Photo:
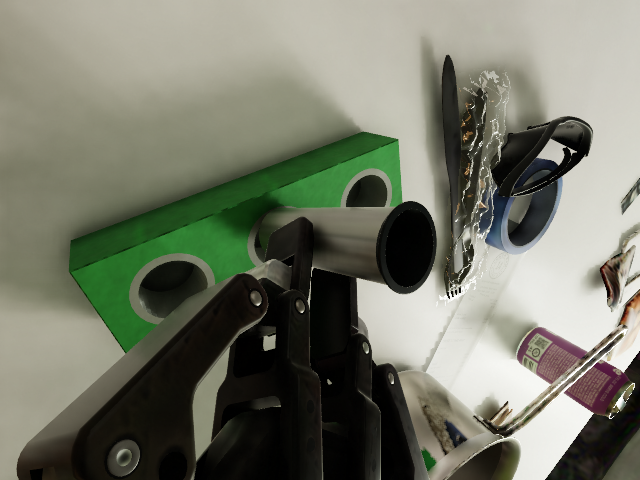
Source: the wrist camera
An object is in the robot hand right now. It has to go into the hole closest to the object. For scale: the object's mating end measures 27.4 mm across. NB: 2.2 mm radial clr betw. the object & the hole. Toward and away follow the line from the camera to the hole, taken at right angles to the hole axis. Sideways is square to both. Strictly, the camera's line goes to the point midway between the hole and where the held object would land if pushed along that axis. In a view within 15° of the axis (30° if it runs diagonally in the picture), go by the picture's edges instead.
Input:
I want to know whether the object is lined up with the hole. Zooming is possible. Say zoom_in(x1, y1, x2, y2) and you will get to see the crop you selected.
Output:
zoom_in(200, 150, 490, 440)
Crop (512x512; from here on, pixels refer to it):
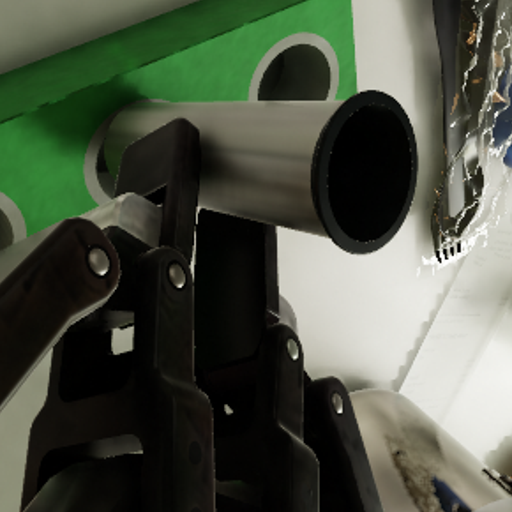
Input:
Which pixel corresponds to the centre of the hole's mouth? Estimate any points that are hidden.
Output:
(144, 159)
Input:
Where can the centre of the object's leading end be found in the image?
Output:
(142, 147)
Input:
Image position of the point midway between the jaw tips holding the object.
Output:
(202, 169)
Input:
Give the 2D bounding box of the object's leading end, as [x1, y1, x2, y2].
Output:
[103, 102, 178, 192]
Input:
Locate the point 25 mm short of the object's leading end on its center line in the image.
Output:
(194, 153)
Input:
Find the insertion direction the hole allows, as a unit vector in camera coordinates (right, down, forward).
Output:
[-0.52, -0.37, 0.77]
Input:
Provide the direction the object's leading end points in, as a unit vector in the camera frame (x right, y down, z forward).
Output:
[-0.64, -0.08, 0.76]
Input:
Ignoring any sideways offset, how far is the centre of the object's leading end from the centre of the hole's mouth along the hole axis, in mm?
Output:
5.0 mm
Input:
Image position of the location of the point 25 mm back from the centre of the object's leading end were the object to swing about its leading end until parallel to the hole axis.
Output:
(182, 180)
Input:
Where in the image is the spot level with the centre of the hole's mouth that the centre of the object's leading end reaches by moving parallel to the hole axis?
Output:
(135, 141)
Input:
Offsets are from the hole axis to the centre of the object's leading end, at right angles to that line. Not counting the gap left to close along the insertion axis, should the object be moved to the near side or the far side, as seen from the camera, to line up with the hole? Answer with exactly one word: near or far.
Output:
far
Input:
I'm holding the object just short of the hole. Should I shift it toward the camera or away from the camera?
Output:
I should shift it away from the camera.
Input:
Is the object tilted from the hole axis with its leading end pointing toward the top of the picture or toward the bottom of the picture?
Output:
Down
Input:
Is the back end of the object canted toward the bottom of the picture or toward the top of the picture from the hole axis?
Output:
Up
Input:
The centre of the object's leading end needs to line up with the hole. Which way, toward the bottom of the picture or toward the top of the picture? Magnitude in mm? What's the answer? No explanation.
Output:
2.4 mm down
